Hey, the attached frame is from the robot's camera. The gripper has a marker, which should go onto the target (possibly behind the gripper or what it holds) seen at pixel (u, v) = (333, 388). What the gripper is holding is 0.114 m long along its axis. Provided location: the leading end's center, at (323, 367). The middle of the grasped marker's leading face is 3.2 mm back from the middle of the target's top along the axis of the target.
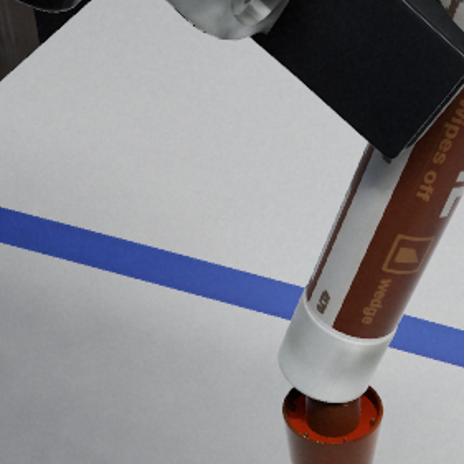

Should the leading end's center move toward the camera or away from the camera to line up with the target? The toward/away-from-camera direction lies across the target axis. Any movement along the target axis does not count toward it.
toward
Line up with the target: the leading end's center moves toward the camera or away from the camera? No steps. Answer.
toward
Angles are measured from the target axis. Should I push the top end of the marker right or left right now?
Left
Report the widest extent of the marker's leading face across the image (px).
97 px
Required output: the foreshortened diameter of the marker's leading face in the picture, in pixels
64 px
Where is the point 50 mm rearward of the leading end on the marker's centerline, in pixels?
(421, 157)
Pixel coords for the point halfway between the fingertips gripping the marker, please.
(463, 83)
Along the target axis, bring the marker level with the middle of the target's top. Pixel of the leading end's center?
(323, 380)
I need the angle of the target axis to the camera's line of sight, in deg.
45°
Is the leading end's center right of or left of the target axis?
left
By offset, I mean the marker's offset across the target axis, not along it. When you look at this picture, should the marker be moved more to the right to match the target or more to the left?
right
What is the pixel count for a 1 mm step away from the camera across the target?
3.8
